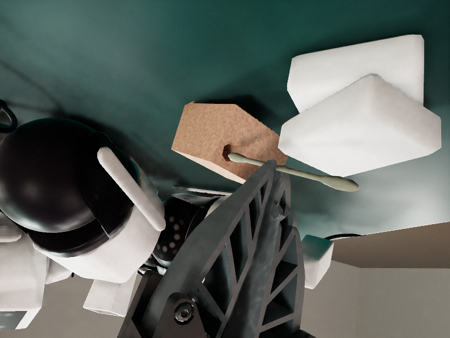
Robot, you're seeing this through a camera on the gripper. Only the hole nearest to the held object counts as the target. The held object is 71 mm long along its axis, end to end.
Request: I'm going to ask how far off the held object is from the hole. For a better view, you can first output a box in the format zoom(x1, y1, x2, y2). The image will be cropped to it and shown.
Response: zoom(180, 90, 280, 190)
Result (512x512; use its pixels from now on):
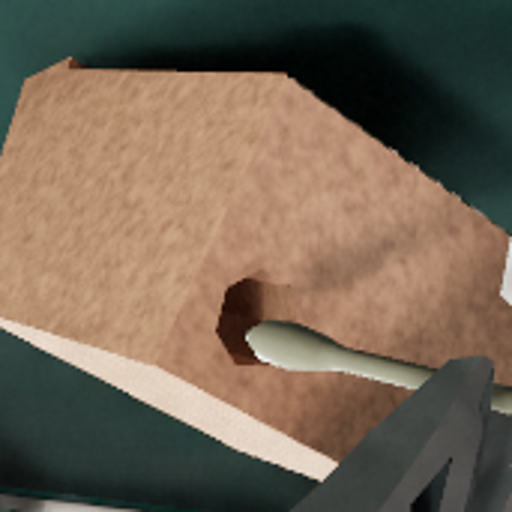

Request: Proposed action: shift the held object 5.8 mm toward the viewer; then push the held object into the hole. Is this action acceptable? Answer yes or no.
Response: No. That move goes the wrong way. Move the held object 5.8 mm away from the viewer. Then push it straight in.
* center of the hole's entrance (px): [257, 319]
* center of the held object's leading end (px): [254, 336]
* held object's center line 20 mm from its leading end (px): [383, 369]
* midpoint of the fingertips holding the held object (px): [499, 374]
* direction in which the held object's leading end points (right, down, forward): [-0.55, -0.18, 0.82]
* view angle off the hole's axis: 35 degrees
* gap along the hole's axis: 8.4 mm
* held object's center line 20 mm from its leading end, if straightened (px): [382, 369]
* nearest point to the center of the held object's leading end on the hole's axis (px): [305, 331]
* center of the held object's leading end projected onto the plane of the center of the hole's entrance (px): [208, 324]
